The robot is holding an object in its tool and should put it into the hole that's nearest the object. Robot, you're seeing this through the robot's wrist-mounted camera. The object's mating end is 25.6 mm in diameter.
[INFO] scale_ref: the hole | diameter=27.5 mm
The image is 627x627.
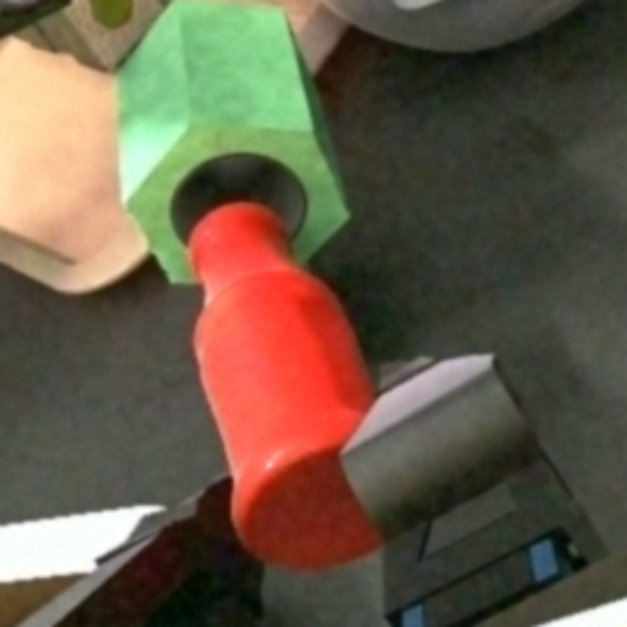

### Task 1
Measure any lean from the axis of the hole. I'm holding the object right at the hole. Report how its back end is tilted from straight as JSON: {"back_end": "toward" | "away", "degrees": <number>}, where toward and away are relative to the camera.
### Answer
{"back_end": "toward", "degrees": 3}
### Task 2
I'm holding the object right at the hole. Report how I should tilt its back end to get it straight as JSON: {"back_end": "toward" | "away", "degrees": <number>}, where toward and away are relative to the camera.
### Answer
{"back_end": "away", "degrees": 3}
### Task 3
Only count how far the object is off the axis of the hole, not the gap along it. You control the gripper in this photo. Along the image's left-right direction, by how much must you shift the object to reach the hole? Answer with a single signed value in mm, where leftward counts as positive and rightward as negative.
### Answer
-1 mm
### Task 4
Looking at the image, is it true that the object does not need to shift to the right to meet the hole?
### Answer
No
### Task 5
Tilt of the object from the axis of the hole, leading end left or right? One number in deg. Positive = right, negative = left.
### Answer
-7
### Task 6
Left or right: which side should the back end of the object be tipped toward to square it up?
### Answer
Left
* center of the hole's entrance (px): x=239, y=210
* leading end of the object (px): x=237, y=242
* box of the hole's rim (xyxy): [175, 157, 302, 260]
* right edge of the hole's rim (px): x=302, y=201
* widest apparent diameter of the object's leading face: 101 px
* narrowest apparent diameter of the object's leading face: 81 px
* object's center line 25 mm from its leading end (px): x=263, y=316
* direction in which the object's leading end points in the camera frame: [-0.27, -0.67, 0.69]
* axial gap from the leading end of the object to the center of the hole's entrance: 10 mm
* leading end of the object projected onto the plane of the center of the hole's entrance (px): x=232, y=213
